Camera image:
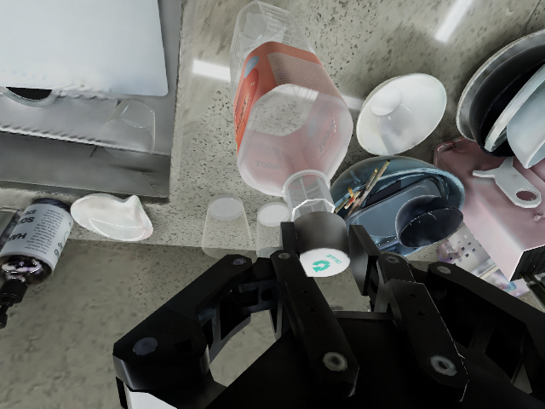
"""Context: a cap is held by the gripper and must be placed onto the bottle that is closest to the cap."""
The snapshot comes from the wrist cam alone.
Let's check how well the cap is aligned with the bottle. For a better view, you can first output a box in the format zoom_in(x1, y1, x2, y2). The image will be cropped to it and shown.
zoom_in(260, 180, 370, 290)
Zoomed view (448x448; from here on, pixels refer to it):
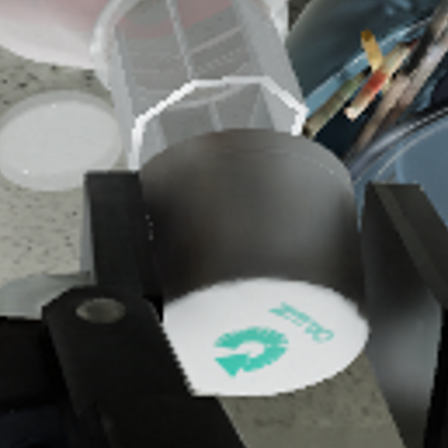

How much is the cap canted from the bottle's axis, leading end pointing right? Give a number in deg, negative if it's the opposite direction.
9

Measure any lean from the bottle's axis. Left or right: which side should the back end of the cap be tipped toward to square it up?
Right
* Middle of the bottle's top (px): (216, 139)
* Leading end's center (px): (236, 201)
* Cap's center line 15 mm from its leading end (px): (245, 289)
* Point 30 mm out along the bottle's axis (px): (266, 305)
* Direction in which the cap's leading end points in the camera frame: [0.02, -0.74, 0.67]
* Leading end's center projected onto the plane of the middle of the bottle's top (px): (218, 140)
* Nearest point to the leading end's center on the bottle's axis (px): (234, 200)
